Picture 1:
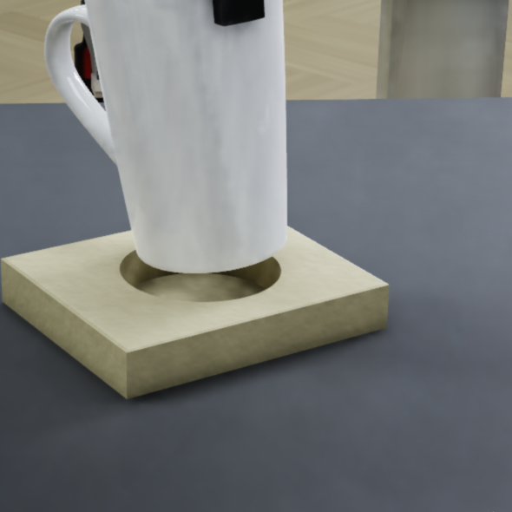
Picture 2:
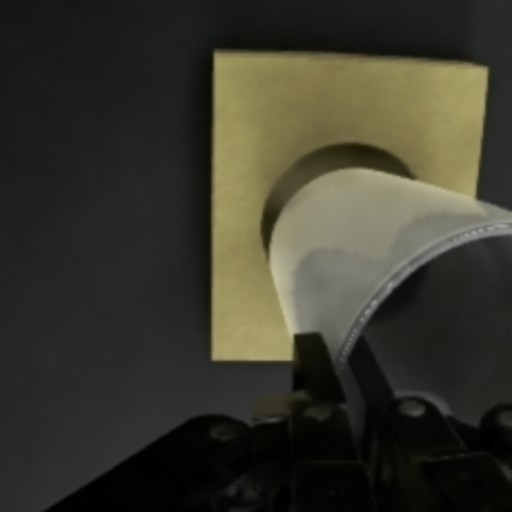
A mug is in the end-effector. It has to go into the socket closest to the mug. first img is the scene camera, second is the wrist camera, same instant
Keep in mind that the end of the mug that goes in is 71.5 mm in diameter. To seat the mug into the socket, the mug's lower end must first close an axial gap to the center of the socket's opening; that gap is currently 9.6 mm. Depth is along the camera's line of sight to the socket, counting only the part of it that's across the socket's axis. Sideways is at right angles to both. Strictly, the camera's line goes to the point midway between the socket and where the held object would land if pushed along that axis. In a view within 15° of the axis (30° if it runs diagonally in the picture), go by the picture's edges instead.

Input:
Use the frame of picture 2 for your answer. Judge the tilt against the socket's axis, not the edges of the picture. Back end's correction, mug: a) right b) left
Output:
b
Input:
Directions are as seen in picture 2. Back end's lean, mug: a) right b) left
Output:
a
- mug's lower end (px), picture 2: (351, 249)
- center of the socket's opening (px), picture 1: (201, 268)
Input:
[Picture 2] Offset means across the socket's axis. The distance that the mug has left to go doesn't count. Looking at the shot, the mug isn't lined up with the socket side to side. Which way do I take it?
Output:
Right
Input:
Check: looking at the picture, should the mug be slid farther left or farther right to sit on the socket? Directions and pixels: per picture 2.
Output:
Farther right
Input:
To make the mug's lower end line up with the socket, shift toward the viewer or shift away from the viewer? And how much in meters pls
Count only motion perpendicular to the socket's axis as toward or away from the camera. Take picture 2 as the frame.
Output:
0.0055 m toward
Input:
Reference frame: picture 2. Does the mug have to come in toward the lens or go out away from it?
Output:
in
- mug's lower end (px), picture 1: (212, 245)
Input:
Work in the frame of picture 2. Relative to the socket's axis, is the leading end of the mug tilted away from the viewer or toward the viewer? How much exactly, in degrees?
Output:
1.3° away
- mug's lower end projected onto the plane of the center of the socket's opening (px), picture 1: (212, 265)
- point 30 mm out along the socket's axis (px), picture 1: (201, 206)
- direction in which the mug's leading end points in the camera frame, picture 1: [0.07, 0.91, 0.40]
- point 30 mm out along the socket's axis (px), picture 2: (361, 252)
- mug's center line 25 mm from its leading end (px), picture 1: (206, 193)
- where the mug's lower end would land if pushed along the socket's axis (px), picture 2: (347, 241)
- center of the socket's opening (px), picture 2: (347, 228)
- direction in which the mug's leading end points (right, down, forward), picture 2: [-0.11, -0.31, 0.95]
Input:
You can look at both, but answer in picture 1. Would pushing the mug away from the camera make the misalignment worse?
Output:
Yes
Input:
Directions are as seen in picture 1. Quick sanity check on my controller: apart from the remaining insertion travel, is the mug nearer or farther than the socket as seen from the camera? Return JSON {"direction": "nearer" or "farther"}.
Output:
{"direction": "farther"}
